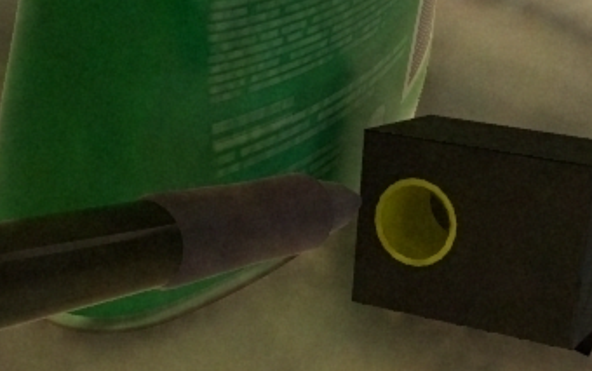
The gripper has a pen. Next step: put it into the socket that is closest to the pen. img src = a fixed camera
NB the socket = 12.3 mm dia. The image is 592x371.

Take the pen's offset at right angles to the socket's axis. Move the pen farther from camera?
No

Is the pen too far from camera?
Yes

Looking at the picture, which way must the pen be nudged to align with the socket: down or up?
Down

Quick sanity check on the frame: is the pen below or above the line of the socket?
Above

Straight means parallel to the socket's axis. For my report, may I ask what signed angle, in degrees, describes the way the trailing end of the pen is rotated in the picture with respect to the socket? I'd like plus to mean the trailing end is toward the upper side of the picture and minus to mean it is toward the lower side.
+4°

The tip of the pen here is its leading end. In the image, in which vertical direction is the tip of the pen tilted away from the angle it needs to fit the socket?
Down
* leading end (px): x=354, y=200
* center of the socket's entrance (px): x=415, y=222
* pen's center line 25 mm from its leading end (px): x=261, y=220
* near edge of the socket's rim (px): x=447, y=210
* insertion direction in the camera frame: [0.39, -0.23, 0.89]
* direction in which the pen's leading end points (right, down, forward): [0.42, -0.17, 0.89]
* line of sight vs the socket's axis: 26°
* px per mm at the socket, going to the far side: 5.5
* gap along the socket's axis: 14.3 mm
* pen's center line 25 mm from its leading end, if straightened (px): x=267, y=231
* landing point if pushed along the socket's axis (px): x=394, y=187
